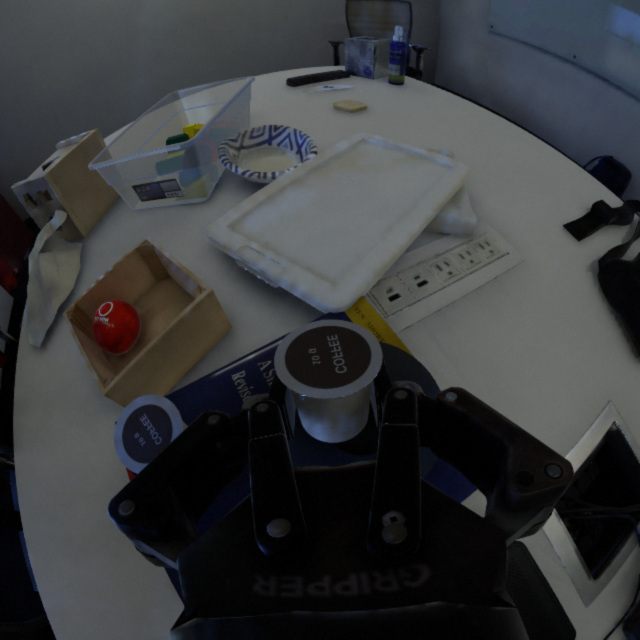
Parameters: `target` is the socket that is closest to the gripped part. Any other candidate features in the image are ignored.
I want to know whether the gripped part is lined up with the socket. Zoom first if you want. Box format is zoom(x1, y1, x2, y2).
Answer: zoom(200, 240, 440, 480)
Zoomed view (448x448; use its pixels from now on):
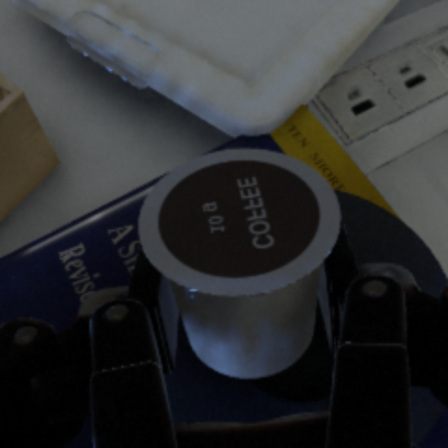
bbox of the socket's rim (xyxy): [229, 262, 374, 401]
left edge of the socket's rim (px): x=227, y=331
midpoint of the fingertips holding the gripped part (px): x=242, y=244
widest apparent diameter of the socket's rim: 146 px
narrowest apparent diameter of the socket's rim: 139 px
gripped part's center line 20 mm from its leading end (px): x=246, y=283
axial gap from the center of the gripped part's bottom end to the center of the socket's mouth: 6.7 mm
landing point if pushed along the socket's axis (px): x=251, y=330
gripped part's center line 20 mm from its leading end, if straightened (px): x=249, y=304
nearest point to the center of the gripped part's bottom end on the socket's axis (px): x=303, y=324

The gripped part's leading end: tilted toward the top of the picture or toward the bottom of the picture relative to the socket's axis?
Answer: down

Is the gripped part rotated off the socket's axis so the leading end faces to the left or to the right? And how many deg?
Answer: 2.3 degrees right
